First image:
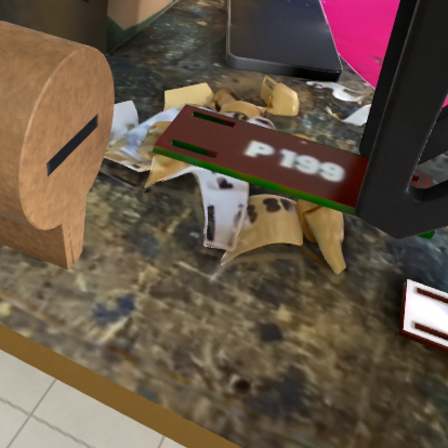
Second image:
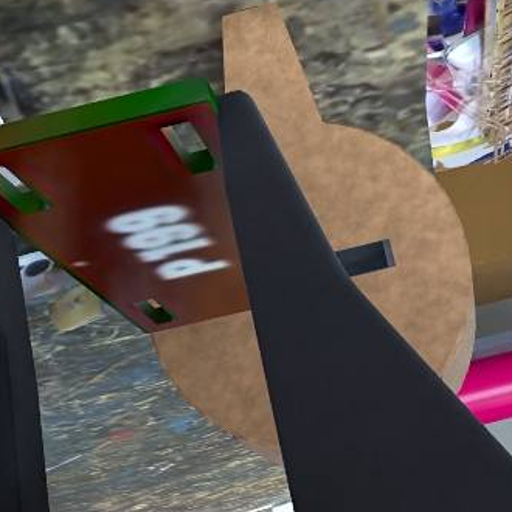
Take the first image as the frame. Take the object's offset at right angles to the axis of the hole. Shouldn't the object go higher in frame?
No
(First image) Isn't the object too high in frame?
Yes
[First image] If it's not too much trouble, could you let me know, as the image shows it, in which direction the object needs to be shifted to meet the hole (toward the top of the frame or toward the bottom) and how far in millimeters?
Toward the bottom of the frame, 14.4 mm
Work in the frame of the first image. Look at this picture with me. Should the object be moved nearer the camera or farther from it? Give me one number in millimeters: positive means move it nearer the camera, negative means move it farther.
+1.6 mm
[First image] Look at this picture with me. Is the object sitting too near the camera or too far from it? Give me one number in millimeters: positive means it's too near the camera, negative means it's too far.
-1.6 mm
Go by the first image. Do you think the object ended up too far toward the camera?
No
